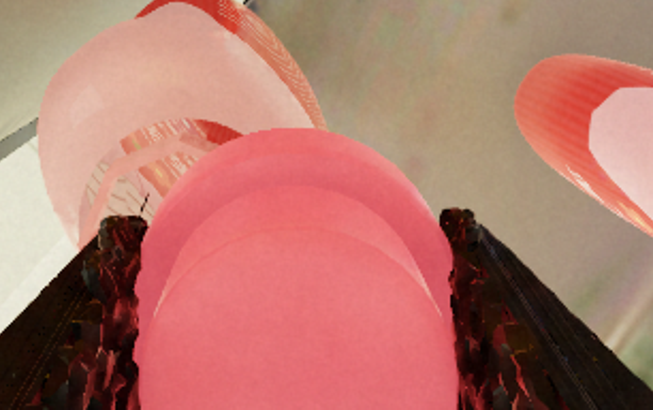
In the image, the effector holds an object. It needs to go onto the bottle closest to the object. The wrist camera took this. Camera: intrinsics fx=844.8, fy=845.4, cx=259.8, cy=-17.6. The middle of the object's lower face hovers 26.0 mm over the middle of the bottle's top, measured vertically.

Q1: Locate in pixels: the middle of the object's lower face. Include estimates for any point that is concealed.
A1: (293, 281)

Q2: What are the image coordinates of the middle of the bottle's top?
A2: (179, 243)

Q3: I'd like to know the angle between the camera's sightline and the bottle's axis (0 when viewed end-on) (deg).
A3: 19 degrees

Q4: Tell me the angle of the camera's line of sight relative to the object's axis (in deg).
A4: 19 degrees

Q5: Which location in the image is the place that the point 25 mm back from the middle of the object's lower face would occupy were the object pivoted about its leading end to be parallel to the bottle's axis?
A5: (302, 386)

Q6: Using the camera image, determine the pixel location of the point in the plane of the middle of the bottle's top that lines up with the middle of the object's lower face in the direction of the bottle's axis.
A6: (288, 217)

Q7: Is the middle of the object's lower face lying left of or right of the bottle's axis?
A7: right

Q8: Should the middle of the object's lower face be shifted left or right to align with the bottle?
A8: left

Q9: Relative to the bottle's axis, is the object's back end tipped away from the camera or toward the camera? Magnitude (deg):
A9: toward, 1 degree

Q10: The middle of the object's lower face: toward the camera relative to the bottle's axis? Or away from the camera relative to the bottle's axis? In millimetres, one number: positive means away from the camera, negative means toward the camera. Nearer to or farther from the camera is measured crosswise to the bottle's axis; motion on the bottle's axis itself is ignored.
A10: -6.0

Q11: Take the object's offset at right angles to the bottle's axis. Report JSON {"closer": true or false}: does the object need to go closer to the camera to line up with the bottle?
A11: {"closer": false}
